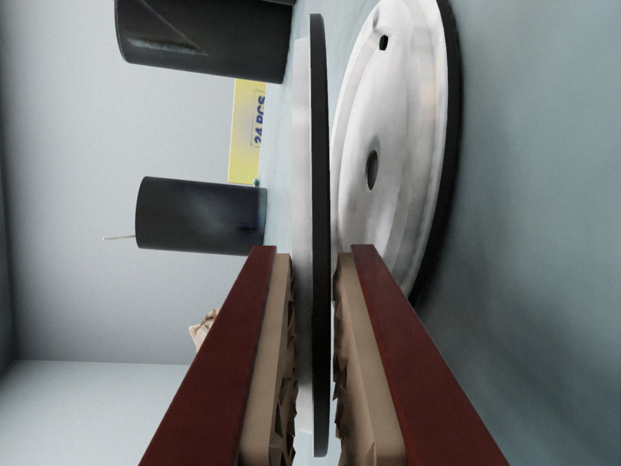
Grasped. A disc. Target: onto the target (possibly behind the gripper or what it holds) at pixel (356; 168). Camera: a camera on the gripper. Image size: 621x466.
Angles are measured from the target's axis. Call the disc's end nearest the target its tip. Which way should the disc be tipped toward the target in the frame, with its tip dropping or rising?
dropping
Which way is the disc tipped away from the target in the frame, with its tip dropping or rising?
rising
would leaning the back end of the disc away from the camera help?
no
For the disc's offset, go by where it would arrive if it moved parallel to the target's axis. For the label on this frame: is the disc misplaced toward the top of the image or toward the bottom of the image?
Bottom
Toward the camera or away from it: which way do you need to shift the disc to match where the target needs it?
Away
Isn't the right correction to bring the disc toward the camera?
No
